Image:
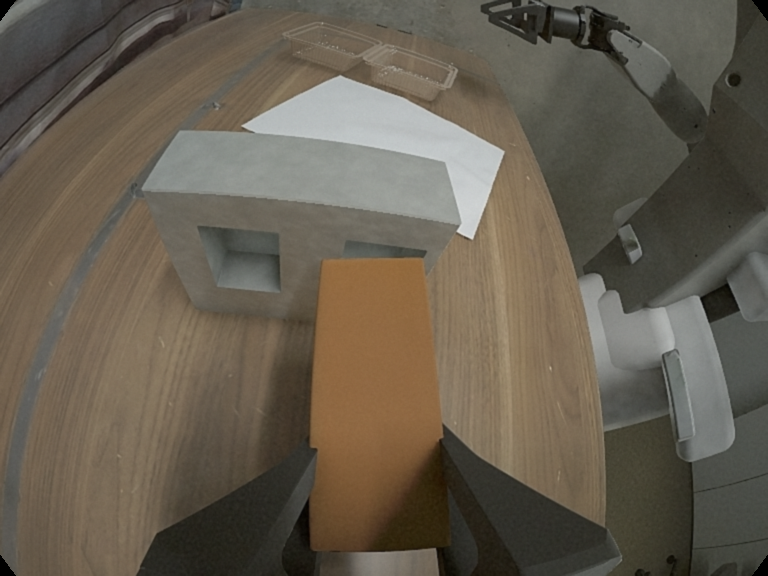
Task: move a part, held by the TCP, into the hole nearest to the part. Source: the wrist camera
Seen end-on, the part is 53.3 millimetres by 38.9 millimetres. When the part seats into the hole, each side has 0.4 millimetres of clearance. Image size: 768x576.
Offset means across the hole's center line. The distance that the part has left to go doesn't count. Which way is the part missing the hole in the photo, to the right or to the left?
It's missing it to the left.
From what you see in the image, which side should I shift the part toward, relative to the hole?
The right
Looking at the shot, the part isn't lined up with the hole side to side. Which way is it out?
Left
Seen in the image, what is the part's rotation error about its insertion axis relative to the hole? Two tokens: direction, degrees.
anticlockwise 14
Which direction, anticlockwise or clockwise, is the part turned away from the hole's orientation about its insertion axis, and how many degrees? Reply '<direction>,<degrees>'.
anticlockwise,14
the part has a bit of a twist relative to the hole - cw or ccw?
ccw
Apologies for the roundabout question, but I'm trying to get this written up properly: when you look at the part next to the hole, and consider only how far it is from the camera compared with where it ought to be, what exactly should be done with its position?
Move it farther from the camera
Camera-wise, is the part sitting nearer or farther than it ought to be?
nearer
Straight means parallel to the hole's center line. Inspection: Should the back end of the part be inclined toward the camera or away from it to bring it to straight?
The back end should be inclined 3° away from the camera.
